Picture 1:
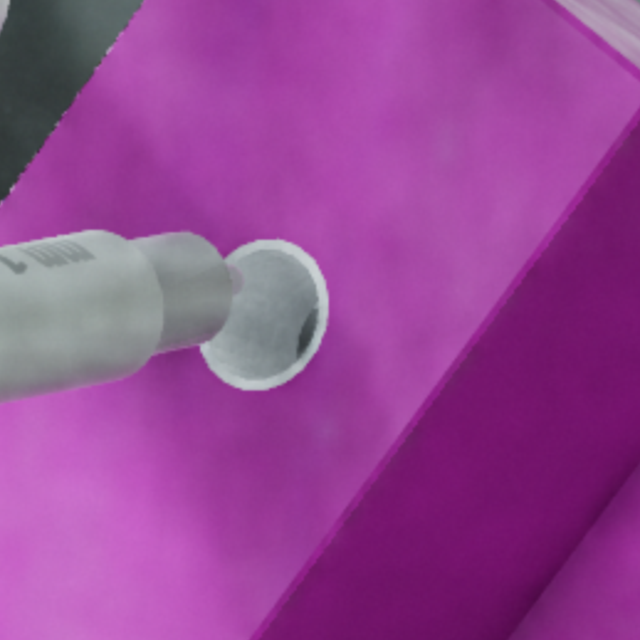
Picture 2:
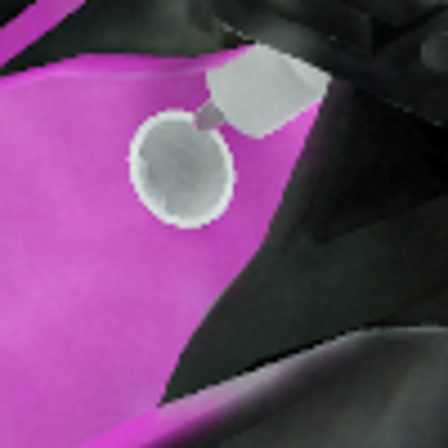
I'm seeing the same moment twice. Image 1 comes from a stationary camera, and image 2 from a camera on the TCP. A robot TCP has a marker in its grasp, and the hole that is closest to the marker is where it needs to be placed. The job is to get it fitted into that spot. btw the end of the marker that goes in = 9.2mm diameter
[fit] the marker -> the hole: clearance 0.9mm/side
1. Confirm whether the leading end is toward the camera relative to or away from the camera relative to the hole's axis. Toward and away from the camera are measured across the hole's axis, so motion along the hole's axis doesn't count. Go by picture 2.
toward
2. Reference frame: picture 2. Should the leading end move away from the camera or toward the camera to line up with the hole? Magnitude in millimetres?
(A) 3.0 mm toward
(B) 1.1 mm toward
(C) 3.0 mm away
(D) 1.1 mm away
C
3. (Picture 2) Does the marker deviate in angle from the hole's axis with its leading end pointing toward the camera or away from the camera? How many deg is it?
toward, 17 degrees
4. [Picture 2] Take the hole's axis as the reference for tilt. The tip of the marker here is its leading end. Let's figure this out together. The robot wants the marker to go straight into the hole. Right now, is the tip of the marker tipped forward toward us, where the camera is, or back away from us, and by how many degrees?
Forward toward us, 17 degrees.
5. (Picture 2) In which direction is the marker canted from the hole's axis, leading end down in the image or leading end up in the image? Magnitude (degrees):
down, 6 degrees
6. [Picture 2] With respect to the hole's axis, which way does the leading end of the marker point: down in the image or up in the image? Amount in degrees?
down, 6 degrees
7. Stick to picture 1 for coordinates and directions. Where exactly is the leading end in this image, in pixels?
(237, 279)
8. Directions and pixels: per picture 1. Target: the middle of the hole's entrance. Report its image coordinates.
(262, 314)
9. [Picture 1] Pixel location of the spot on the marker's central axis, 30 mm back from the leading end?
(6, 323)
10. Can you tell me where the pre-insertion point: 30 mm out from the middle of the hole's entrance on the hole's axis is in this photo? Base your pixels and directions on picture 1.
(60, 241)
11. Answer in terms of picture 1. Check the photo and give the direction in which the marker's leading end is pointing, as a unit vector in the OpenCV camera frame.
[0.66, -0.11, 0.74]
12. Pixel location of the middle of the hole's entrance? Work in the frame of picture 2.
(182, 168)
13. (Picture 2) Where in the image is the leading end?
(197, 125)
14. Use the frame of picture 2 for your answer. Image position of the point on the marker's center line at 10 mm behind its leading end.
(263, 80)
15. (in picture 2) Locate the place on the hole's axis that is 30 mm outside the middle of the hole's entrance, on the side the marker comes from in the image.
(339, 94)
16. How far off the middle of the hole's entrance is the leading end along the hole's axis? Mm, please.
10.9 mm
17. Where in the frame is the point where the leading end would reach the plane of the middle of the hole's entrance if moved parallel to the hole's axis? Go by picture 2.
(147, 151)
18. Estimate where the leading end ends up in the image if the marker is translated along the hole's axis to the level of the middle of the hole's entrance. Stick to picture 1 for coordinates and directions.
(308, 305)
